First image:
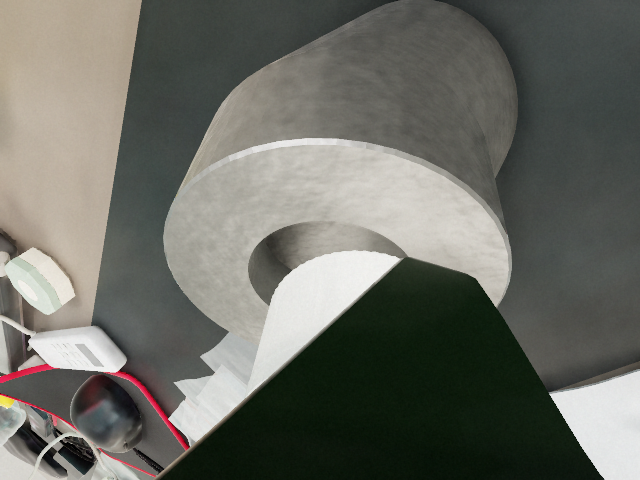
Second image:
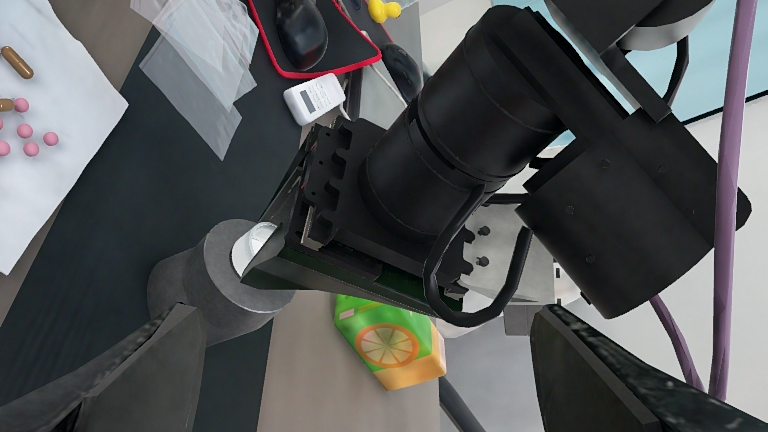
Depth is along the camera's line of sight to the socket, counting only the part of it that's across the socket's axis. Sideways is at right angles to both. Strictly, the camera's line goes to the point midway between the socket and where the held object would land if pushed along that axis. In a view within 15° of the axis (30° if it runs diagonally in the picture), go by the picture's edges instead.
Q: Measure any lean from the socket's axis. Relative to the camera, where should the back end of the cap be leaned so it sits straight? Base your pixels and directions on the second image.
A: Away from the camera
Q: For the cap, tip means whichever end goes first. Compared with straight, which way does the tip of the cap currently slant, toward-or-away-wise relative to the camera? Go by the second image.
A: Away from the camera
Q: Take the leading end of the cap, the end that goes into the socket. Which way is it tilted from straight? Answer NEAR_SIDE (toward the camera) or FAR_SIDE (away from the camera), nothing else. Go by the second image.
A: FAR_SIDE
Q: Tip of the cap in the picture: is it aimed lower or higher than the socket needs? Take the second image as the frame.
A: higher
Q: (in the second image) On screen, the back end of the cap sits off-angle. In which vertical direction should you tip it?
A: Up
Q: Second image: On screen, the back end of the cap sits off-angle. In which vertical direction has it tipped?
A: Down
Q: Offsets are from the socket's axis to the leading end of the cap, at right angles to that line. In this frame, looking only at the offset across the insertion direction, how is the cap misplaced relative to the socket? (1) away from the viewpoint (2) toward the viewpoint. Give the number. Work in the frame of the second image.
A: 2
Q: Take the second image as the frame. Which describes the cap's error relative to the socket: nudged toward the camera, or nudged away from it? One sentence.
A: It's nudged toward the camera.
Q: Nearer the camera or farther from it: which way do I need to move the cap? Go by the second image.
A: Farther from it.
